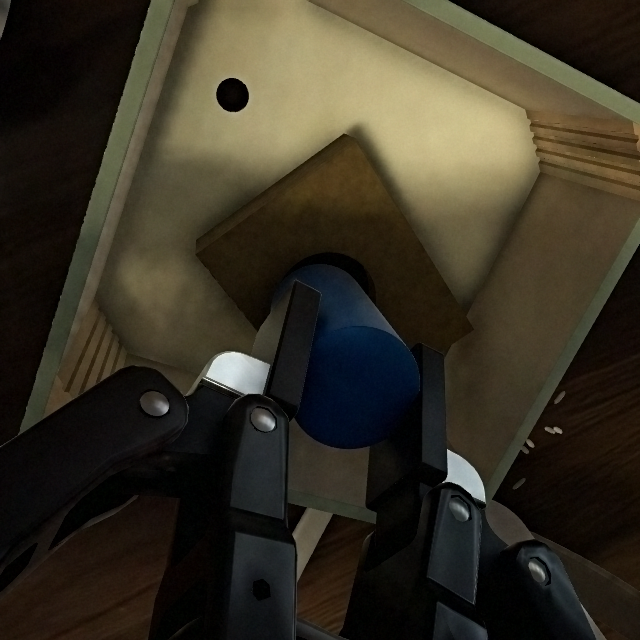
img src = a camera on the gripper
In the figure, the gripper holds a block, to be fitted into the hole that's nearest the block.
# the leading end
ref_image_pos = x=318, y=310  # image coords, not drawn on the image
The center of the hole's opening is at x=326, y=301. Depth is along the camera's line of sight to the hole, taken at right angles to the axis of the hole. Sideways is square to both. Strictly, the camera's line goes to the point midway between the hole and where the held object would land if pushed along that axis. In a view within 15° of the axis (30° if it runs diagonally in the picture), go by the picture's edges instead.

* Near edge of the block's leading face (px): x=297, y=269
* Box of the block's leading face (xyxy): [270, 263, 364, 354]
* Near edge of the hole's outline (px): x=304, y=258
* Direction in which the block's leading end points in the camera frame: [-0.14, -0.31, 0.94]
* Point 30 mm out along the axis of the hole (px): x=346, y=339
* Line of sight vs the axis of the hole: 22°
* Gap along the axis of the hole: 4 mm
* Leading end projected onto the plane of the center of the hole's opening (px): x=316, y=306
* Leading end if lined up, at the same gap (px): x=328, y=305
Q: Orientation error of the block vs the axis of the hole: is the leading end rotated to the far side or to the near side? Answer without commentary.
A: Far side
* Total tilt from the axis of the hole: 4°
